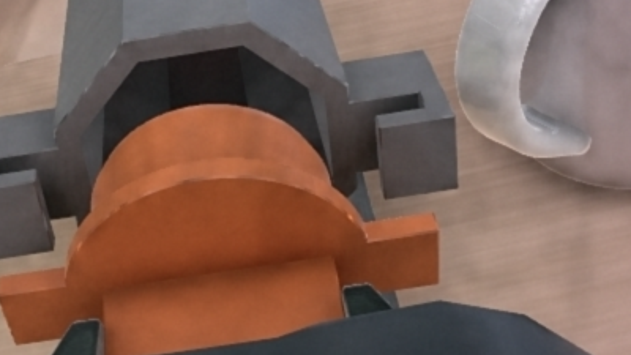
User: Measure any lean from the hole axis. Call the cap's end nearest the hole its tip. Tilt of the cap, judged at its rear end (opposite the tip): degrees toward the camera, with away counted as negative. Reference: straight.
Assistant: -10°
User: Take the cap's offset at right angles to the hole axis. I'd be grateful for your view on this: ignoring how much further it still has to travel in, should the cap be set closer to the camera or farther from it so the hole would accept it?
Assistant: closer
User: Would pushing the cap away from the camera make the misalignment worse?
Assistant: Yes
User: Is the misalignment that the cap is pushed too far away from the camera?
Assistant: Yes
